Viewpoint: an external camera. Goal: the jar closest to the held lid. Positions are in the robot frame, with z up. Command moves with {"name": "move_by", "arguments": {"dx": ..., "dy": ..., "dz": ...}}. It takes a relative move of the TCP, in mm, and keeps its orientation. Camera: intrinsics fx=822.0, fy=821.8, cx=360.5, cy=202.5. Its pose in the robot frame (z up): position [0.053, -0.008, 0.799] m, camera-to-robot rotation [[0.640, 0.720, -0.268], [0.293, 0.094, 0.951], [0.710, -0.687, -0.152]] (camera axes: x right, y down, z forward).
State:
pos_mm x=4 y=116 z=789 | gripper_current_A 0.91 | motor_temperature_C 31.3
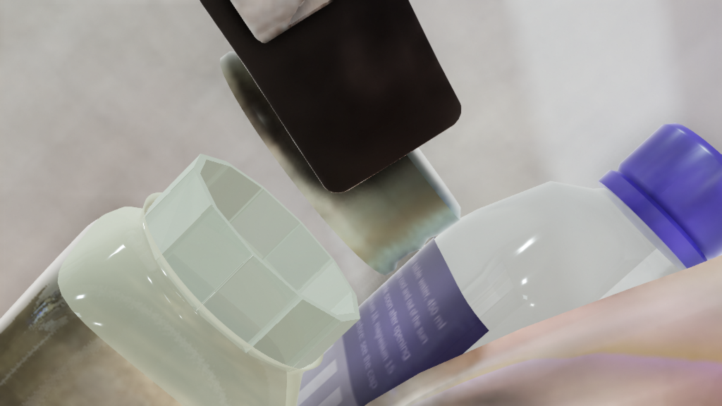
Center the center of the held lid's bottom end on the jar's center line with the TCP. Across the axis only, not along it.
{"name": "move_by", "arguments": {"dx": 4, "dy": 3, "dz": 0}}

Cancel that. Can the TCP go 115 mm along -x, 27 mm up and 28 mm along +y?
{"name": "move_by", "arguments": {"dx": -115, "dy": 28, "dz": 27}}

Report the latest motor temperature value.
31.3 C
